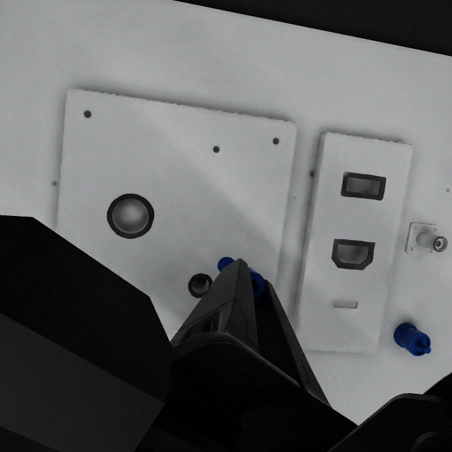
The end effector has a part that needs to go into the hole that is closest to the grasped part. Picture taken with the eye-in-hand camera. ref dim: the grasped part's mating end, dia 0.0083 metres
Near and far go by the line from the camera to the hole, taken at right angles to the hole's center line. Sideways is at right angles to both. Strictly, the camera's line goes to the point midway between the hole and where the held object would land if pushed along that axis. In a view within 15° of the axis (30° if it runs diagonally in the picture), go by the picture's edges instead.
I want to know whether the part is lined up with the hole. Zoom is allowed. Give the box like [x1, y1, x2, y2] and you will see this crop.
[140, 200, 270, 330]
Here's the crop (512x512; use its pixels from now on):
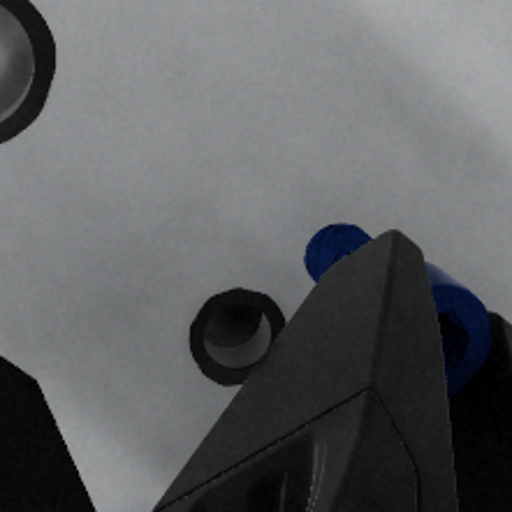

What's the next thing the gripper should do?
Tilt the part's tail end 7° left and 11° towards the camera, pivoting on its leading end. Move the part 15.6 mm left and 8.5 mm away from the camera. Then guide it straight in.

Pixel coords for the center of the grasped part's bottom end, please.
x=337, y=254

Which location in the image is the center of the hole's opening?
x=238, y=337

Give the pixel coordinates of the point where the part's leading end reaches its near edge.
x=322, y=226

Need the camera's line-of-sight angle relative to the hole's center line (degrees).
18°

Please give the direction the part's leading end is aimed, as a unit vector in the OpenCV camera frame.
[-0.37, -0.24, 0.90]

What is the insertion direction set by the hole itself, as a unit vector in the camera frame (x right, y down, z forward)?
[-0.18, -0.15, 0.97]

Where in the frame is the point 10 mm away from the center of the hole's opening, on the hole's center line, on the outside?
x=248, y=360

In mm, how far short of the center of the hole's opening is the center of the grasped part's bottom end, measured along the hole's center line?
18.2 mm

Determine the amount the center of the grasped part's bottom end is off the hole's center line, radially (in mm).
17.8 mm
